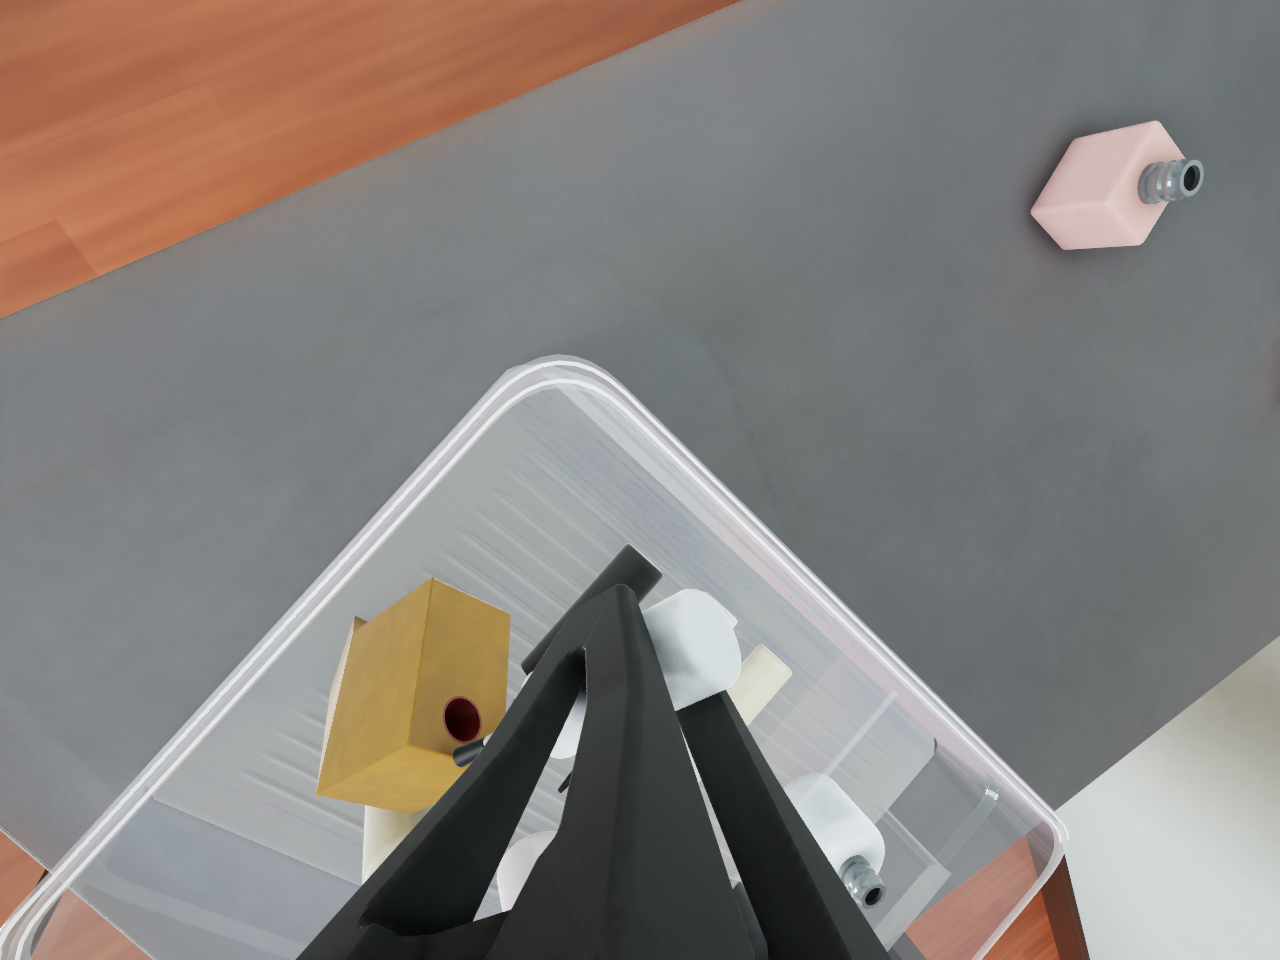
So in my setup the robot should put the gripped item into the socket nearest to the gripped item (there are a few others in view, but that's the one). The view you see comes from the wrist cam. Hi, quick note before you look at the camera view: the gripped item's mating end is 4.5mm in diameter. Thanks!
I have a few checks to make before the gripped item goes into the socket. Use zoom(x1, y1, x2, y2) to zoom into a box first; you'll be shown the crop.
zoom(350, 690, 560, 900)
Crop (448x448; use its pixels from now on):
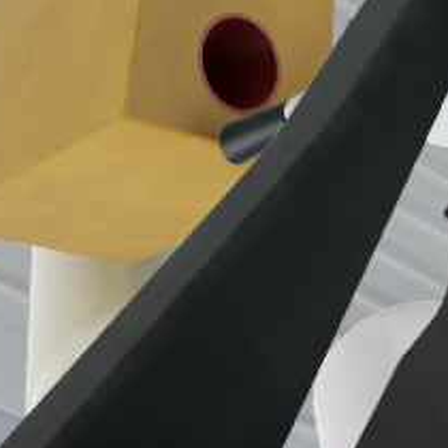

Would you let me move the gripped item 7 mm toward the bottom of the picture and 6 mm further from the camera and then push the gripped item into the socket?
Not yet. That move goes the wrong way. Move the gripped item 7 mm toward the top of the picture and 6 mm further from the camera. Then push it straight in.
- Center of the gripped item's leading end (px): (236, 143)
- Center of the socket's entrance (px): (240, 62)
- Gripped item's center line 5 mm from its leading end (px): (265, 128)
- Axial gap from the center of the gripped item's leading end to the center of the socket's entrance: 2 mm
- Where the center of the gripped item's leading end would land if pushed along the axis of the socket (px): (225, 148)
